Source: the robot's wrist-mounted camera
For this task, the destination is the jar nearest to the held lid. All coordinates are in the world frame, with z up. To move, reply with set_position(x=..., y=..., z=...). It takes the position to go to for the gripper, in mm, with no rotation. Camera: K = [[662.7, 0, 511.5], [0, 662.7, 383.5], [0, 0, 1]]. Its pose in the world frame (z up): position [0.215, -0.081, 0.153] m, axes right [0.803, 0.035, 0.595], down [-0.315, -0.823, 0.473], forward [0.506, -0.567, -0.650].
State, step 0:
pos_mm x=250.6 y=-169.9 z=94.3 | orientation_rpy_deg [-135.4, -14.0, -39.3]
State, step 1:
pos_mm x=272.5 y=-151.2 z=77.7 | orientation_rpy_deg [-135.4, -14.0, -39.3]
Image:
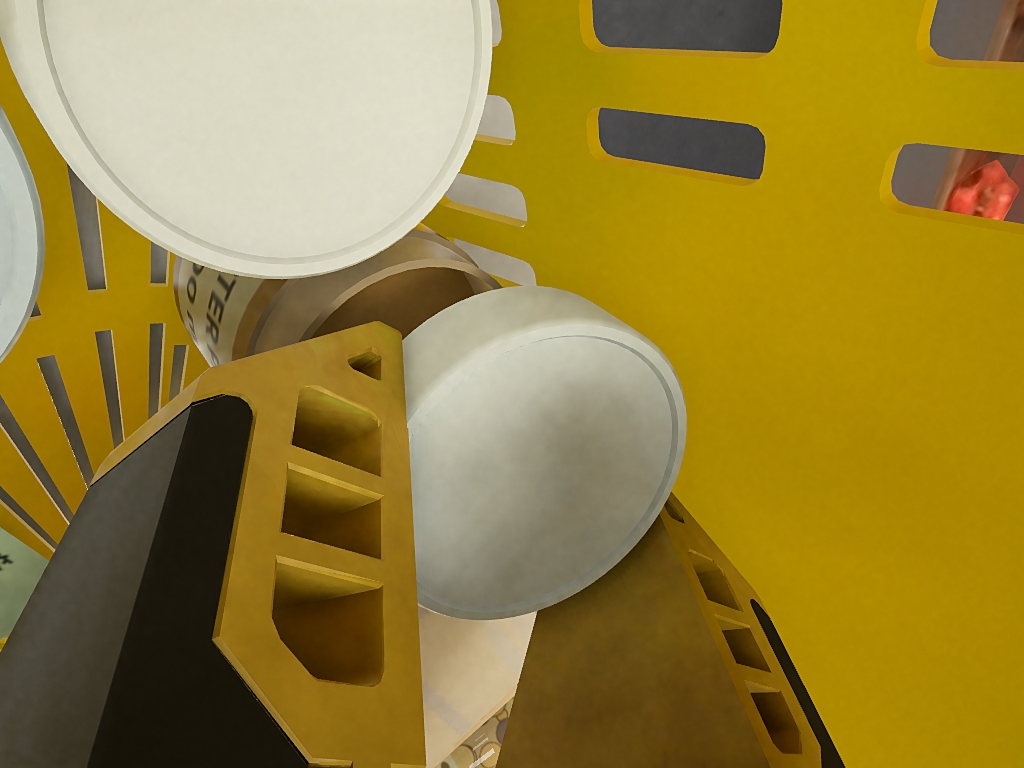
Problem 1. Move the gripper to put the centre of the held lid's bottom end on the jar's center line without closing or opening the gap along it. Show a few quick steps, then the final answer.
Now at x=272.5 y=-151.2 z=77.7
Move by x=-9.6 y=4.9 z=0.0
x: 272.5 - 9.6 = 262.9
y: -151.2 + 4.9 = -146.3
z: 77.7 + 0.0 = 77.7
So: set_position(x=262.9, y=-146.3, z=77.7)
